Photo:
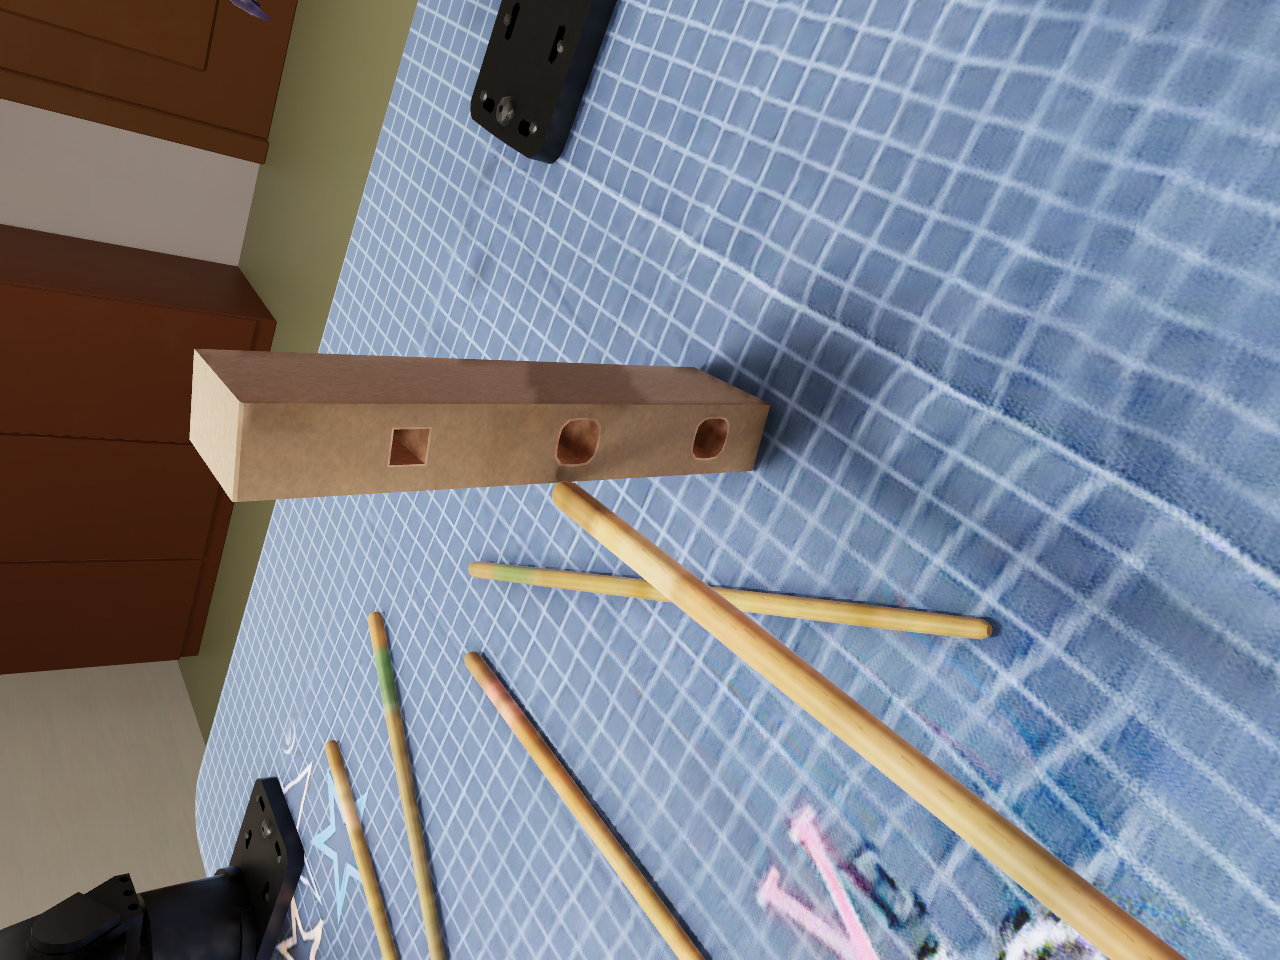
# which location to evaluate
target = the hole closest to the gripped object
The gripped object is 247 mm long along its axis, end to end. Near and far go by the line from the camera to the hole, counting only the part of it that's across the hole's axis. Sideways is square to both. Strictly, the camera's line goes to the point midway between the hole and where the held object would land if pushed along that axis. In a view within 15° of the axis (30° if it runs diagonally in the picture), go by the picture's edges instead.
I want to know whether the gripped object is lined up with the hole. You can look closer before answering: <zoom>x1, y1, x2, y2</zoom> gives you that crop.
<zoom>440, 390, 640, 590</zoom>
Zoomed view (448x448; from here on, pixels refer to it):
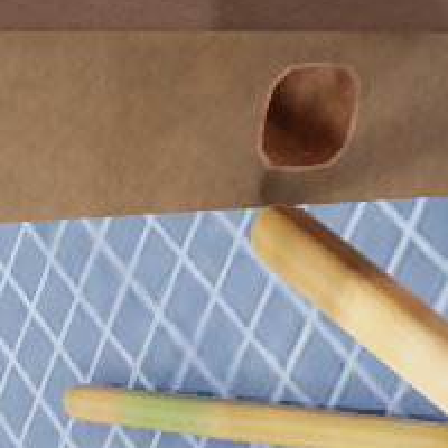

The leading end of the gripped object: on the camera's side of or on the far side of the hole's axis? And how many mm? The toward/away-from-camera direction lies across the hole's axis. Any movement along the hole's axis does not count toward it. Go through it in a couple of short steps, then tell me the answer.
Leading end at (269, 224), hole at (309, 117)
Gap along the axis ≈ 8.3 mm
Pushed straight in, it lands at (232, 196)
Its miss has a component of 16.8 px towards the camera
Scale that way ≈ 6.41 px/mm
Offset = 16.8 / 6.41 = 2.6 mm
Final answer: camera's side, 2.6 mm

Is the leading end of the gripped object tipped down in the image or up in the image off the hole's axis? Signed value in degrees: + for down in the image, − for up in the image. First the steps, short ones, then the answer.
Leading end at (269, 224)
30 mm back along its center line: (414, 340)
If it were straight, that would be at (419, 337)
The difference has a component of 4.7 px down in the image
At about 9.48 px/mm, that's 4.7 / 9.48 = 0.5 mm
Its rear end leans asin(0.5 / 30) = 1° that way, so its leading end points up in the image
Final answer: -1

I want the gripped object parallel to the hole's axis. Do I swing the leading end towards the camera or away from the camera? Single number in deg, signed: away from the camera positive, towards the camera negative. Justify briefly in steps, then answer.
Leading end at (269, 224)
30 mm back along its center line: (414, 340)
If it were straight, that would be at (419, 337)
The difference has a component of 2.9 px towards the camera
At about 6.52 px/mm, that's 2.9 / 6.52 = 0.4 mm
Its rear end leans asin(0.4 / 30) = 1° that way, so its leading end points away from the camera
Final answer: -1
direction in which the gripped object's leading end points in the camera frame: [-0.57, -0.40, 0.72]
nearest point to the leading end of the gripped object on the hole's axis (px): (348, 143)
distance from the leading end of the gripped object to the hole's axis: 13.3 mm
